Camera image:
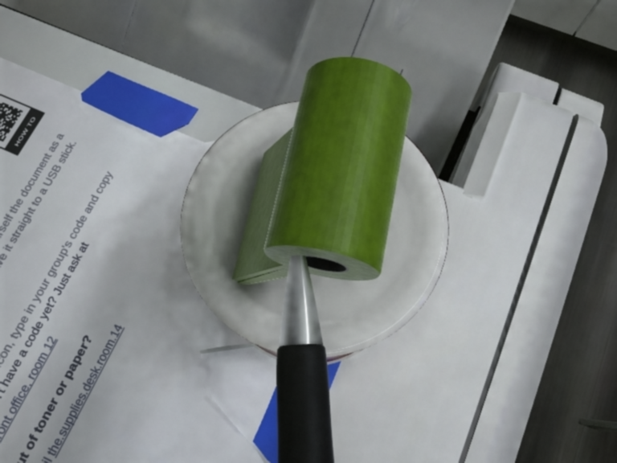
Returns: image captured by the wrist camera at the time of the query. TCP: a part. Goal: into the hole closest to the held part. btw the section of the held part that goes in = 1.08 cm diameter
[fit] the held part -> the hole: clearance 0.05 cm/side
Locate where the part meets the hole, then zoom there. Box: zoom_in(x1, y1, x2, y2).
zoom_in(200, 170, 450, 420)
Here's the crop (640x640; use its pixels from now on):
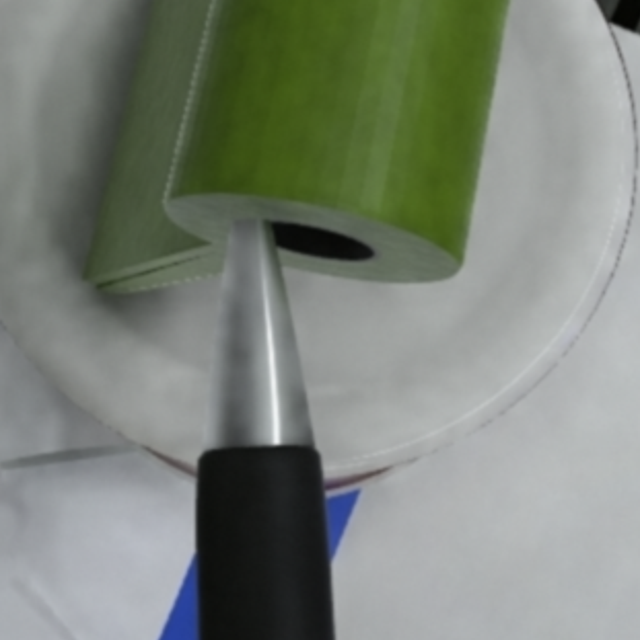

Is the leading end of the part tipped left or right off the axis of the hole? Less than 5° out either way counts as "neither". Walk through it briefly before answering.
Leading end at (250, 222)
20 mm back along its center line: (260, 463)
If it were straight, that would be at (198, 457)
The difference has a component of 61.5 px right
At about 12.38 px/mm, that's 61.5 / 12.38 = 5.0 mm
Its tail end leans asin(5.0 / 20) = 14° that way, so its leading end points left
Answer: Left

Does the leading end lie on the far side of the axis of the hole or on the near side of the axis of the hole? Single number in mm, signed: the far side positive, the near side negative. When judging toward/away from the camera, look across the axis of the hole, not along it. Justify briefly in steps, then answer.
Leading end at (250, 222), hole at (310, 241)
Gap along the axis ≈ 1.5 mm
Pushed straight in, it lands at (254, 205)
Its miss has a component of 23.2 px to the near side
Scale that way ≈ 2.59 px/mm
Offset = 23.2 / 2.59 = 9.0 mm
Answer: -9.0

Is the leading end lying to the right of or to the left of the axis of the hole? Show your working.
Leading end at (250, 222), hole at (310, 241)
Gap along the axis ≈ 1.5 mm
Pushed straight in, it lands at (254, 205)
Its miss has a component of 62.6 px left
Scale that way ≈ 11.35 px/mm
Offset = 62.6 / 11.35 = 5.5 mm
Answer: Left

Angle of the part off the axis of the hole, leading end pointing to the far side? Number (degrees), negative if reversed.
0

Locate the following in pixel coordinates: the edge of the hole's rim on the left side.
(247, 228)

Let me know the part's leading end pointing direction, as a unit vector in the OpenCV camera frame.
[-0.04, -0.96, 0.27]
